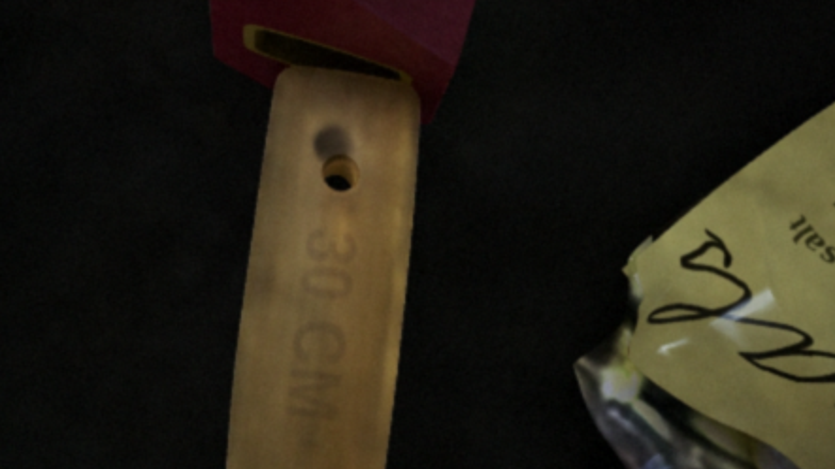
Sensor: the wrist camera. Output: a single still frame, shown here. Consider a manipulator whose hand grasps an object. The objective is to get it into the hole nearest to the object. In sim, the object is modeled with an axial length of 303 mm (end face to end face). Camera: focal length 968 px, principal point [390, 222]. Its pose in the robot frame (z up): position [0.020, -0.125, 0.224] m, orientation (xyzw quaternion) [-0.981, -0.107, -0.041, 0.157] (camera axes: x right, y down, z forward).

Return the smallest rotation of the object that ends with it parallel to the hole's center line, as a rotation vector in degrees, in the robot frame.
[1, 0, -10]

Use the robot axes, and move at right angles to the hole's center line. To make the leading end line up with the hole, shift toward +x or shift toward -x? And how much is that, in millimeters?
-x, 4.5 mm

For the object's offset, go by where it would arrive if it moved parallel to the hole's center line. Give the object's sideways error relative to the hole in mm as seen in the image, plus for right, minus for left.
+4.6 mm

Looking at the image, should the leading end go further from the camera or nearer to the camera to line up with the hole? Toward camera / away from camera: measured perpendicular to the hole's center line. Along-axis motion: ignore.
Nearer

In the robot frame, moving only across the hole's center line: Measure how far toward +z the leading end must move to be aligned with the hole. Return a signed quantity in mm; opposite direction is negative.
+1.5

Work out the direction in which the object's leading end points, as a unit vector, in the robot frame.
[-0.10, 0.99, -0.01]

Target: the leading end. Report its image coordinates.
[348, 79]

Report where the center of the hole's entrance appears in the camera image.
[326, 61]

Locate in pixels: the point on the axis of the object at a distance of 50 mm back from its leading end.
[314, 361]

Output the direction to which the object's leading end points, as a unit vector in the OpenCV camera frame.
[0.10, -0.94, 0.32]

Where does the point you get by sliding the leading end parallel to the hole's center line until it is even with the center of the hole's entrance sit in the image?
[350, 73]

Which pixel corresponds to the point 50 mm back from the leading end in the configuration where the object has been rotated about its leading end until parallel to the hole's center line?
[261, 351]
